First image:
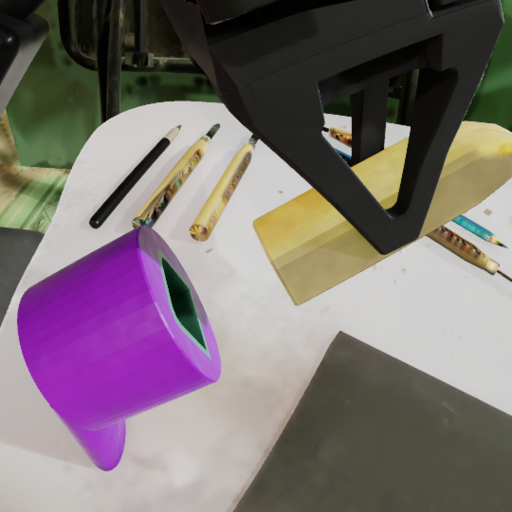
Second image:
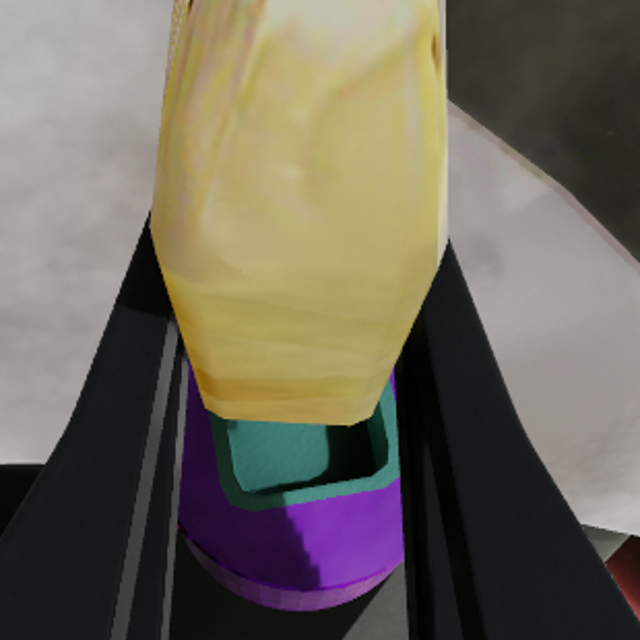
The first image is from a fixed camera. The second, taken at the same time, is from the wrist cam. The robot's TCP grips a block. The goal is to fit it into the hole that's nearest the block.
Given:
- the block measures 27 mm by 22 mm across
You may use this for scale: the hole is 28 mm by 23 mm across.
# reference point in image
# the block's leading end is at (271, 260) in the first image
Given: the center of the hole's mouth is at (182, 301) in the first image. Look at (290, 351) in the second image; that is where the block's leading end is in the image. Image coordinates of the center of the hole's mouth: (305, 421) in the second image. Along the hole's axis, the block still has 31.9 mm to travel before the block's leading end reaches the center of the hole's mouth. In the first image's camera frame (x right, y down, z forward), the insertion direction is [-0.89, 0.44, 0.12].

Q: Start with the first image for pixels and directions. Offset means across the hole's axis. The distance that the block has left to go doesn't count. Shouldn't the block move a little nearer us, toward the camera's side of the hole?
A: Yes
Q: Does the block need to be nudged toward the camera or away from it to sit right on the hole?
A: Toward it
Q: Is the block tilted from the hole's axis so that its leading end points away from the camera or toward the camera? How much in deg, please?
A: away, 2 degrees
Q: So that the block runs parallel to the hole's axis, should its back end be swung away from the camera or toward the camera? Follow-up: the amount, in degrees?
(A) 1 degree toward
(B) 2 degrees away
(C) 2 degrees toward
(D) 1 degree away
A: B
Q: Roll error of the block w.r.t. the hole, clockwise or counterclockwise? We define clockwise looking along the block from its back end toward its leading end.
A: clockwise
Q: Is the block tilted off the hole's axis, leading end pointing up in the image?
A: no
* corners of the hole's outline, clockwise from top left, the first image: (159, 252), (188, 288), (206, 350), (175, 318)
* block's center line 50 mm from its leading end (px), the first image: (400, 190)
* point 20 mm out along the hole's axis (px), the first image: (237, 275)
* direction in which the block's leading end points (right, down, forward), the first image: [-0.87, 0.47, 0.15]
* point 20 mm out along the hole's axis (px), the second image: (308, 393)
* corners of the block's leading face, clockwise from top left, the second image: (209, 279), (379, 287), (377, 428), (198, 418)
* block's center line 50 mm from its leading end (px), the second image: (296, 245)
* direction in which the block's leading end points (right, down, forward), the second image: [0.00, 0.40, 0.92]
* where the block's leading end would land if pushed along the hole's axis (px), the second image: (287, 402)
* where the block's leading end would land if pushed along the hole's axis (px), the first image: (186, 302)
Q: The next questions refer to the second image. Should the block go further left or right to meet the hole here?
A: right
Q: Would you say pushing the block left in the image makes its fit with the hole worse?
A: Yes
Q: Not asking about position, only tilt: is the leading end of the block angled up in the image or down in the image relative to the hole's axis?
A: up
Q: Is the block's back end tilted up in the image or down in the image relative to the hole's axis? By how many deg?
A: down, 3 degrees
